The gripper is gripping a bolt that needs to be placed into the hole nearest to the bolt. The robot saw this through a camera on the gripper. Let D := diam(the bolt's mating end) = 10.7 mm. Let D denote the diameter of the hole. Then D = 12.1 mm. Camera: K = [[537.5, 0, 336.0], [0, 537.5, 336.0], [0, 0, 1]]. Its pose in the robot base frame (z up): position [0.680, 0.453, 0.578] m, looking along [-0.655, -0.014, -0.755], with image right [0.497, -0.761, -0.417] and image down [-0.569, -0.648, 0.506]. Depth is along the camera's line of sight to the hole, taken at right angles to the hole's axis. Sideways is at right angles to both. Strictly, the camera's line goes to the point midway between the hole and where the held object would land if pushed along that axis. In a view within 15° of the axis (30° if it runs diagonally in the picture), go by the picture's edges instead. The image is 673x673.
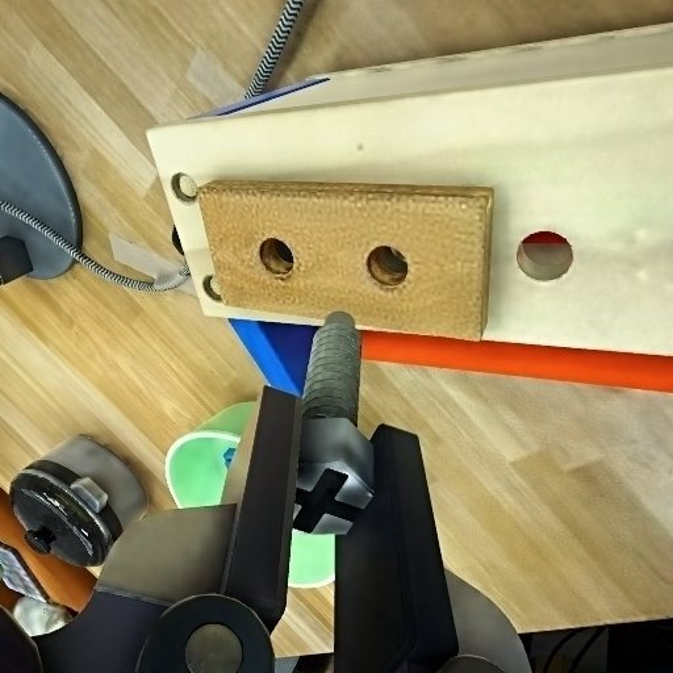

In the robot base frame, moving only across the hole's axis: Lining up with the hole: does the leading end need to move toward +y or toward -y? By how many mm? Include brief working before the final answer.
Move to the right ≈ -0.1 mm, along [0.00, -1.00, 0.00]
Move further from the camera ≈ 0.5 mm, along [-1.00, 0.00, 0.00]
y: -0.1 × -1.0 + 0.5 × 0.0 = 0.1 mm
=> 0.1 mm +y

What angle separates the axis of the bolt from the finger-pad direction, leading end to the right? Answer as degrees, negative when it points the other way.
2

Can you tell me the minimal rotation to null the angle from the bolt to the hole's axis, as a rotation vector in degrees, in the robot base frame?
[-18, -10, 0]

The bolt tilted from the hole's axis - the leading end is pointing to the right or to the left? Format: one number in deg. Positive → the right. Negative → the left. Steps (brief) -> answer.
Leading end at (340, 322)
50 mm back along its center line: (318, 496)
If it were straight, that would be at (215, 470)
The difference has a component of 93.8 px to the right
At about 6.16 px/mm, that's 93.8 / 6.16 = 15.2 mm
Its tail end leans asin(15.2 / 50) = 18° that way, so its leading end points to the left
=> -18

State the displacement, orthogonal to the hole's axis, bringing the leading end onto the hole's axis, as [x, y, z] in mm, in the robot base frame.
[-0.5, 0.1, 0.0]

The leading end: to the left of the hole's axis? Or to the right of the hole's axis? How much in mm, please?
0.1 mm right

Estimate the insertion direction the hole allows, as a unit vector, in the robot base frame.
[0.00, 0.00, -1.00]

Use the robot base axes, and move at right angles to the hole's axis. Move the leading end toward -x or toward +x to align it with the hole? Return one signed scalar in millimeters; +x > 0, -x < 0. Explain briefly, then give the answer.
Move to the right ≈ -0.1 mm, along [0.00, -1.00, 0.00]
Move further from the camera ≈ 0.5 mm, along [-1.00, 0.00, 0.00]
x: -0.1 × 0.0 + 0.5 × -1.0 = -0.5 mm
=> -0.5

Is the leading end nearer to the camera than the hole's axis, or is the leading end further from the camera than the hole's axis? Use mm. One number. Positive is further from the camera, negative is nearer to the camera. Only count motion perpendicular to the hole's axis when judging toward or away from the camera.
-0.5

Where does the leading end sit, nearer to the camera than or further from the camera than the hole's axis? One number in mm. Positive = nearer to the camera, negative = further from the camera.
0.5
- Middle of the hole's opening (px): (386, 266)
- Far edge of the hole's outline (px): (375, 280)
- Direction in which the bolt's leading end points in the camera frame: [0.07, -0.57, 0.82]
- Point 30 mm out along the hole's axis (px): (343, 317)

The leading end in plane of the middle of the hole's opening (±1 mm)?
No
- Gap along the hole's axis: 33.0 mm
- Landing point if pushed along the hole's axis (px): (388, 265)
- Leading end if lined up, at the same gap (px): (338, 323)
